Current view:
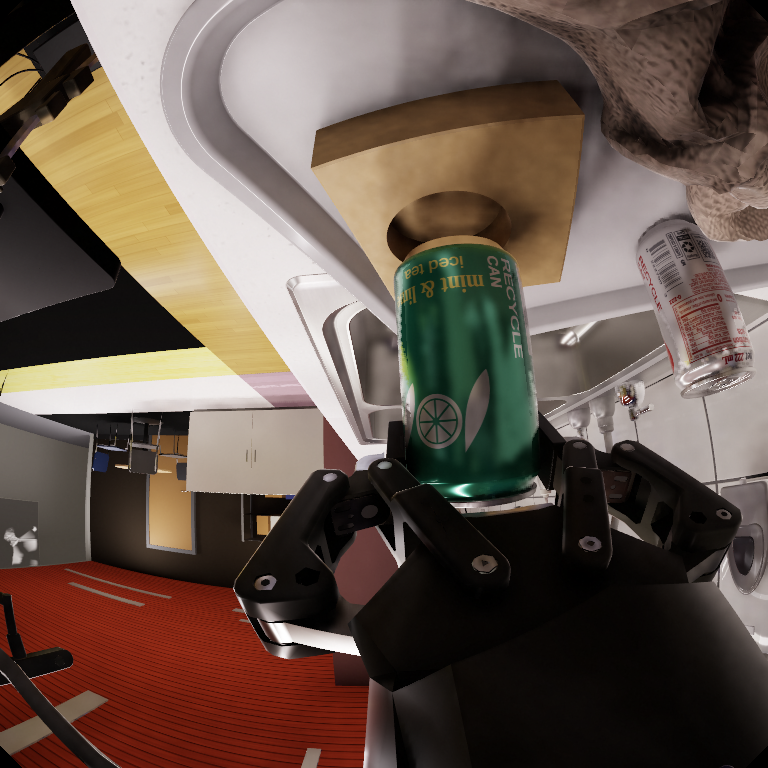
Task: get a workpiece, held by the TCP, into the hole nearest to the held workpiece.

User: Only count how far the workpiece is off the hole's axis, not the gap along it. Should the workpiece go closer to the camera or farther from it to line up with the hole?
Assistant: Closer
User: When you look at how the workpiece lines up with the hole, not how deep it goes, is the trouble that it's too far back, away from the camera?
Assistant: Yes
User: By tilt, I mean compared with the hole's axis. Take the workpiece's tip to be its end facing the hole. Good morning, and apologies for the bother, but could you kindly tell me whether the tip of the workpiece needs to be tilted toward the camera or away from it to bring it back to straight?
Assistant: Away
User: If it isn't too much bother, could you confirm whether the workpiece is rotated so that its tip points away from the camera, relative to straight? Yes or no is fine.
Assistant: No
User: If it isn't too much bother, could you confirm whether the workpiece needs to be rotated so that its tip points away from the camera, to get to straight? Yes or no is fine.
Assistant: Yes
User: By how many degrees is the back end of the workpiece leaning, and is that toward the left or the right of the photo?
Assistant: 2°, toward the left.
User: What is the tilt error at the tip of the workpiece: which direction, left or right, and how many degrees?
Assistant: Right, 2°
